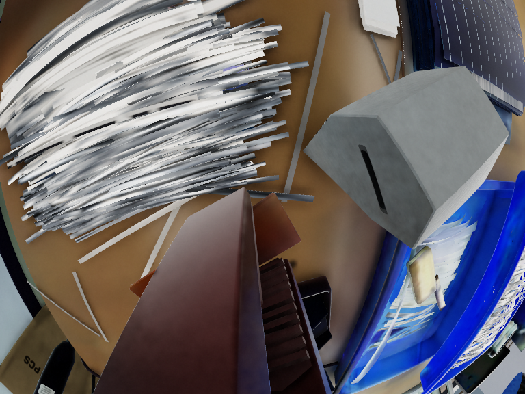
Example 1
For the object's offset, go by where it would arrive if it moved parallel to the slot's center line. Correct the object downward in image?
Yes
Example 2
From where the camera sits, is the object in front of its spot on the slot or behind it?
behind
